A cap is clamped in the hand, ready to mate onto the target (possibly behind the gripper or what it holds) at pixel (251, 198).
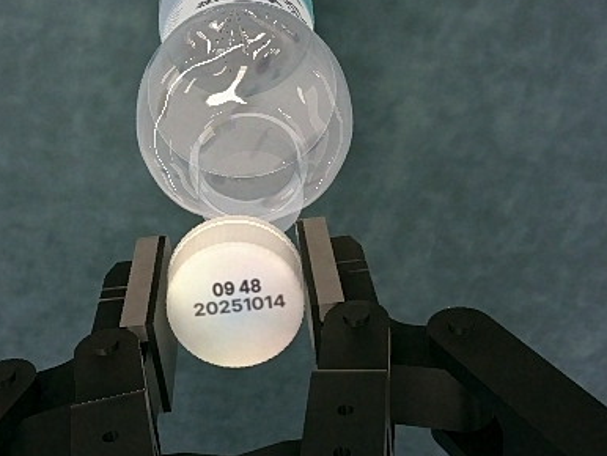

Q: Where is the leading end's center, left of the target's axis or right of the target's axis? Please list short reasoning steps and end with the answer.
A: Leading end at (235, 278), target at (251, 198)
Gap along the axis ≈ 17.7 mm
Pushed straight on, it lands at (234, 237)
Its miss has a component of 19.5 px left
Scale that way ≈ 4.19 px/mm
Offset = 19.5 / 4.19 = 4.7 mm
Final answer: left
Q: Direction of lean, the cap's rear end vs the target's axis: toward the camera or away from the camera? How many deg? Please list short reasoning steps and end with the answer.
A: If it were straight, the cap would be seen about 34° from end-on
It's seen about 24° from end-on
Its rear end leans 34 - 24 = 10° toward the camera, so its leading end points away from the camera
Final answer: toward, 10 degrees
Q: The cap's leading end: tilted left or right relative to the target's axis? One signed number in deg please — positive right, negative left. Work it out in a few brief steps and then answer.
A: Leading end at (235, 278)
10 mm back along its center line: (235, 298)
If it were straight, that would be at (237, 304)
The difference has a component of 0.9 px left
At about 4.69 px/mm, that's 0.9 / 4.69 = 0.2 mm
Its rear end leans asin(0.2 / 10) = 1° that way, so its leading end points right
Final answer: 1
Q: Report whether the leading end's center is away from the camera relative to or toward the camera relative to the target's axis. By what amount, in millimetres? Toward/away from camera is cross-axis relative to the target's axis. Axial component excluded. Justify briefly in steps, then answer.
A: Leading end at (235, 278), target at (251, 198)
Gap along the axis ≈ 17.7 mm
Pushed straight on, it lands at (234, 237)
Its miss has a component of 38.2 px away from the camera
Scale that way ≈ 3.63 px/mm
Offset = 38.2 / 3.63 = 10.5 mm
Final answer: away, 10.5 mm
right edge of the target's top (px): (304, 194)
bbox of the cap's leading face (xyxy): [167, 214, 303, 339]
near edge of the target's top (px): (248, 150)
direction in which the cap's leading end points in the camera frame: [-0.03, -0.31, 0.95]
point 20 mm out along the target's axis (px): (254, 242)
